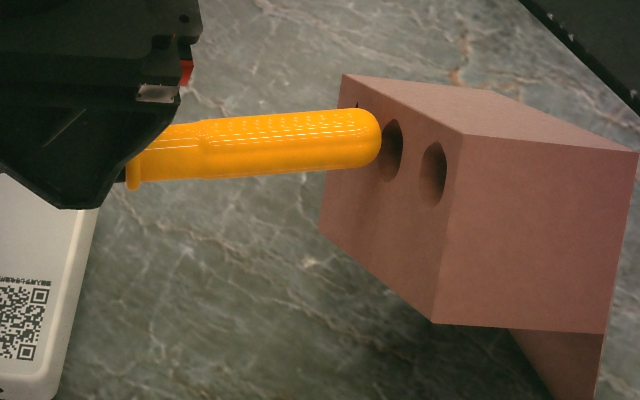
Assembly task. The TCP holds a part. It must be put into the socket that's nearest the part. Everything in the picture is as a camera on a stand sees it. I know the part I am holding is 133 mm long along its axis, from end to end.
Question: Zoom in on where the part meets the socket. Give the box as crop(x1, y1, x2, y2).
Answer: crop(150, 0, 420, 270)
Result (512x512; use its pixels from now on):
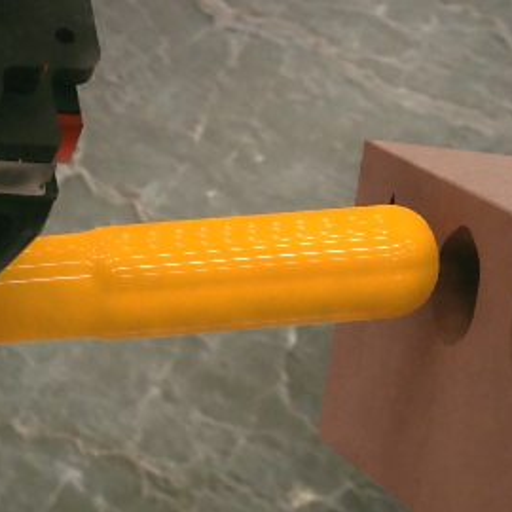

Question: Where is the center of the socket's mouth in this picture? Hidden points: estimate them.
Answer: (455, 286)

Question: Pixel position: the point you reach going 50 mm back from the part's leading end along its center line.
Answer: (105, 284)

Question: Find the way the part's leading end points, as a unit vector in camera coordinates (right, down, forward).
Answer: [0.98, -0.09, 0.18]

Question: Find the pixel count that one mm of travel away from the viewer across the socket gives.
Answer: 2.5

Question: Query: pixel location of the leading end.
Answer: (436, 257)

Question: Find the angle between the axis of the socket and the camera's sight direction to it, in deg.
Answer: 68 deg

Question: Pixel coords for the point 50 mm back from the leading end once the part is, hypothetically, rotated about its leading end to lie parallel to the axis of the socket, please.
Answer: (116, 224)

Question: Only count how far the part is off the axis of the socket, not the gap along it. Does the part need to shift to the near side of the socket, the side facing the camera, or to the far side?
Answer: near

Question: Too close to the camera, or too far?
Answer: Too far.

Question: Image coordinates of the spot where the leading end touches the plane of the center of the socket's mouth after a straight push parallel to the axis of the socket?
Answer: (445, 258)

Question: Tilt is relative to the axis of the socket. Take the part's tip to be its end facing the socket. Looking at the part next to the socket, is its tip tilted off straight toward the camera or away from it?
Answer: Its tip is tilted off toward the camera.

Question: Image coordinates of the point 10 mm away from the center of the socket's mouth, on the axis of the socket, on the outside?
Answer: (393, 280)

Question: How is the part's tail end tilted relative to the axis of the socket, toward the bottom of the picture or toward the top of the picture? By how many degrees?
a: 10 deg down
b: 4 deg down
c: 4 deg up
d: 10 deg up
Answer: a

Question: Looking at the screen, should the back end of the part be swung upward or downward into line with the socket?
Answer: upward

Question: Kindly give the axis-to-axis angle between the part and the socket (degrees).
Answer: 14 deg
